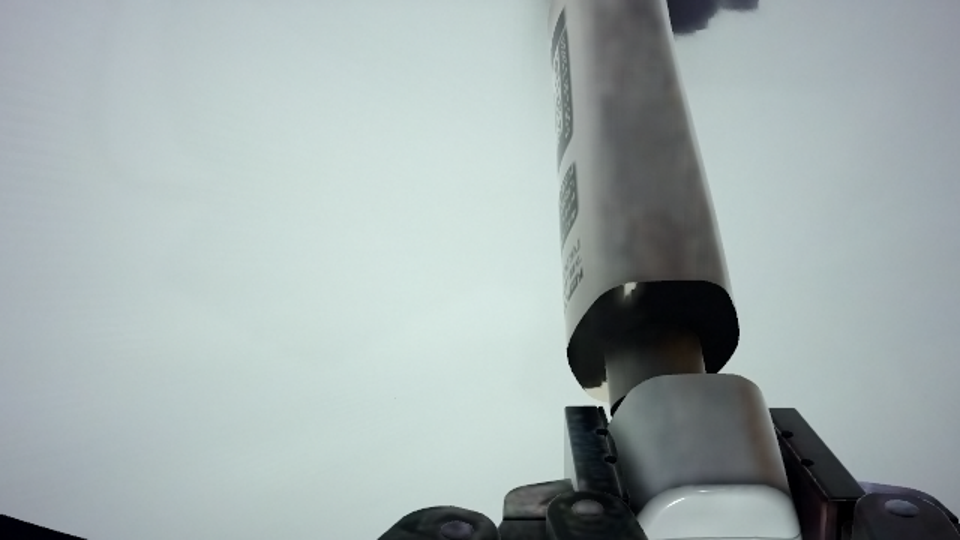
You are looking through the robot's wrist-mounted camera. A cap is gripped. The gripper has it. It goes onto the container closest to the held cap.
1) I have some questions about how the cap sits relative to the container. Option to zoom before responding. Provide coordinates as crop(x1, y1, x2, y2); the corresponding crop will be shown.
crop(500, 250, 790, 540)
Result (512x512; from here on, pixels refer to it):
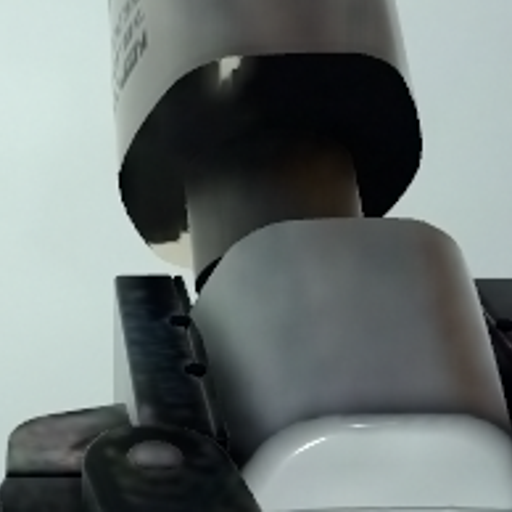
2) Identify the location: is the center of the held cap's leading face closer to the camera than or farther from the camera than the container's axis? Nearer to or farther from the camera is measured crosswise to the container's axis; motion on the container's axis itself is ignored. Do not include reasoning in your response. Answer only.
farther
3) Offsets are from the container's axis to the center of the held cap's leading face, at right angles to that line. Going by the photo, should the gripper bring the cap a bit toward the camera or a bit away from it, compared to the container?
A bit toward the camera, 6.1 mm.
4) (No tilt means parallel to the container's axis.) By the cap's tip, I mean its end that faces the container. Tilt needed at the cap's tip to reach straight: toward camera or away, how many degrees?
Toward, 16°
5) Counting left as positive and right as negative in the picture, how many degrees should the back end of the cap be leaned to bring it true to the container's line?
3°
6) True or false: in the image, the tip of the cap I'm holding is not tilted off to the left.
False
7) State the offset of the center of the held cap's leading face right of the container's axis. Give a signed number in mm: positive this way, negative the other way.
2.8
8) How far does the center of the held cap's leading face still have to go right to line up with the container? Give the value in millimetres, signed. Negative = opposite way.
-2.8
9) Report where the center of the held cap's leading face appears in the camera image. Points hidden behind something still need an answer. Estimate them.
(325, 375)
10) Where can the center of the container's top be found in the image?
(283, 281)
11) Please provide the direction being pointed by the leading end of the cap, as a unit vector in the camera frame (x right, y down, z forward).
[0.01, -0.62, 0.78]
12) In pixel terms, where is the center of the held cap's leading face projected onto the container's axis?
(293, 354)
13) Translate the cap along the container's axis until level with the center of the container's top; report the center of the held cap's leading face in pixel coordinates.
(313, 303)
